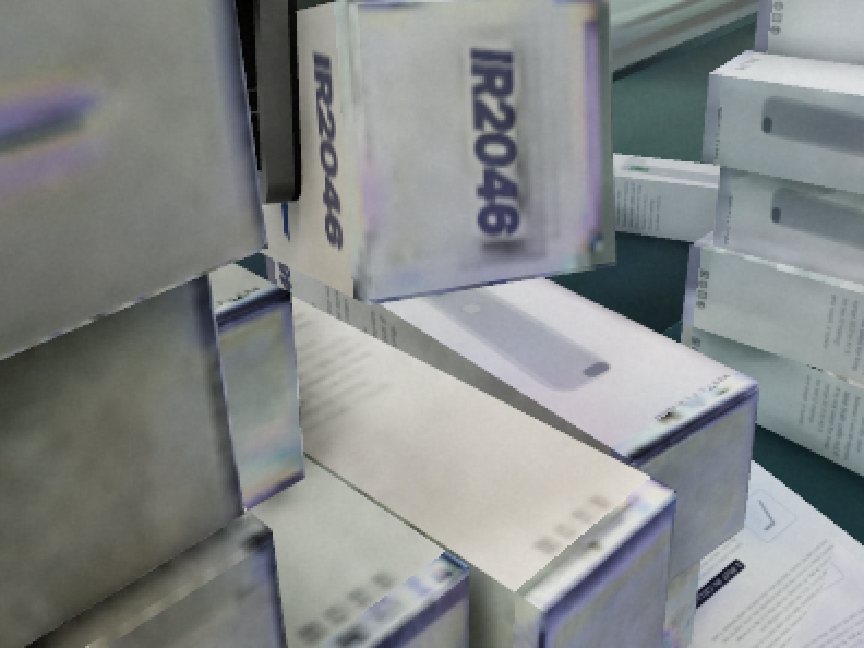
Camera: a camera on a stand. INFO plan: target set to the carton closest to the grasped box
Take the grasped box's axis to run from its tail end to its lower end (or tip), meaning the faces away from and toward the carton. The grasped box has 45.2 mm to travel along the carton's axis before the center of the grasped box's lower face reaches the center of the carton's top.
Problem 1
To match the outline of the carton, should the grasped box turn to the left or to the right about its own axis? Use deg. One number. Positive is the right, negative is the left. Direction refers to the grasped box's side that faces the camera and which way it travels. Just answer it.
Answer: +19
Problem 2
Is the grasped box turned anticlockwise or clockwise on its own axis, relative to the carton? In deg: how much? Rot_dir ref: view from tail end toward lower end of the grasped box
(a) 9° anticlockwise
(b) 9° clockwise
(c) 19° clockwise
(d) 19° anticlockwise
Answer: c
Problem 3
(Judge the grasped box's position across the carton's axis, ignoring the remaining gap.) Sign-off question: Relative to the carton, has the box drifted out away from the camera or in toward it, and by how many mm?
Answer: Out away from the camera, 2.5 mm
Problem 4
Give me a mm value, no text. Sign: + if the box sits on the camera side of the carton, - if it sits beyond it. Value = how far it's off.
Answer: -2.5
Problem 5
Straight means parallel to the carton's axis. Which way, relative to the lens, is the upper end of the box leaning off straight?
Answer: Away from the lens
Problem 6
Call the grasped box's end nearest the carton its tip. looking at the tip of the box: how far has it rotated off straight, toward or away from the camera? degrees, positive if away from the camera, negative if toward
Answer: -15°
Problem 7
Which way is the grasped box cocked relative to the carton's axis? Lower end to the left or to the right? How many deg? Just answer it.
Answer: 1° left
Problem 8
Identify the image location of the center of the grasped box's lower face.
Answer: (322,224)
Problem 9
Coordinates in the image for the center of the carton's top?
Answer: (337,386)
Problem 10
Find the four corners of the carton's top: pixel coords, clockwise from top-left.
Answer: (93,312), (222,259), (681,489), (542,612)
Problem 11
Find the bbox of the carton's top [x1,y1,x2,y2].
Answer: [93, 259, 681, 612]
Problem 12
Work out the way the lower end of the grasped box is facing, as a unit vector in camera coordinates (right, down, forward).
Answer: [0.06, 0.99, 0.16]
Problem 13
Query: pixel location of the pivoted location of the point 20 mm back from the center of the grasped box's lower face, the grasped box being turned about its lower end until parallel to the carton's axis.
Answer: (316,147)
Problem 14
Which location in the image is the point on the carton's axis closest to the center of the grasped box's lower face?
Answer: (324,228)
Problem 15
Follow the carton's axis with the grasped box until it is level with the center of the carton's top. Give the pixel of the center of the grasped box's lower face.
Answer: (335,380)
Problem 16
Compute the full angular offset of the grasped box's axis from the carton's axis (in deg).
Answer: 15
